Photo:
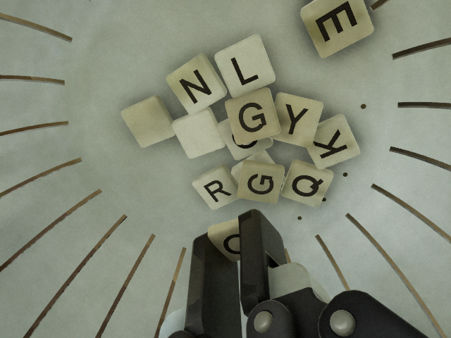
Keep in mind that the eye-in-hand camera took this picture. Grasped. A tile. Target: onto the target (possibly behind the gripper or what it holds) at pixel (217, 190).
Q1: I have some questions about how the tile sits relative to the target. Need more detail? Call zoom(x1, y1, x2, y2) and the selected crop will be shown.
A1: zoom(150, 158, 330, 338)
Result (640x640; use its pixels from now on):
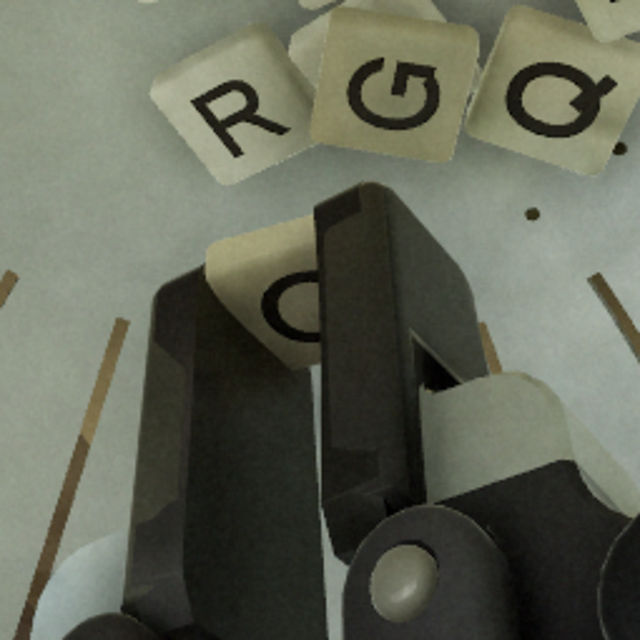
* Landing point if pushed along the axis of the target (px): [331, 132]
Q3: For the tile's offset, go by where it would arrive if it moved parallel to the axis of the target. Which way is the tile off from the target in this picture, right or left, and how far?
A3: Right, 12.5 mm
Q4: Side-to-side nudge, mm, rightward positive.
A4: -12.5 mm
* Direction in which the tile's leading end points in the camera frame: [0.00, -0.57, 0.82]
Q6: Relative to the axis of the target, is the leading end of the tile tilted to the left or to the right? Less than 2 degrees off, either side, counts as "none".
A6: Left
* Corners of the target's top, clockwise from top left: [143, 92], [259, 31], [336, 138], [222, 192]
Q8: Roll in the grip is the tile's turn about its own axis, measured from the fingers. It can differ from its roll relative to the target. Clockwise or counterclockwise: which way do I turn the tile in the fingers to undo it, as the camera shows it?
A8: counterclockwise
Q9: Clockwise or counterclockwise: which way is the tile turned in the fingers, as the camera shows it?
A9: clockwise
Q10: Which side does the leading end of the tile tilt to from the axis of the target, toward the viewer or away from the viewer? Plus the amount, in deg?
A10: Toward, 5 degrees
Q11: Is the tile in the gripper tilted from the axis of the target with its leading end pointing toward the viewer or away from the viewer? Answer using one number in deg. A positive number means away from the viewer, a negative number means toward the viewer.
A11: -5
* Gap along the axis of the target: 28.8 mm
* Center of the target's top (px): [240, 115]
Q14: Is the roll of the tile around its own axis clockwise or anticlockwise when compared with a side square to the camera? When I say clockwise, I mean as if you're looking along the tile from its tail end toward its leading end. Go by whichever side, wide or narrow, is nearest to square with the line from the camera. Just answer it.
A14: Anticlockwise
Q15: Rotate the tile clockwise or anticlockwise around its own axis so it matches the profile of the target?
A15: Anticlockwise
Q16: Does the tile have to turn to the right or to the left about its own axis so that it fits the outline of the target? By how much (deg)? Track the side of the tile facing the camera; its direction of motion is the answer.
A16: Left, 12 degrees
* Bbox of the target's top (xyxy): [143, 31, 336, 192]
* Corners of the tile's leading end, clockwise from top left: [202, 242], [366, 195], [419, 308], [266, 348]
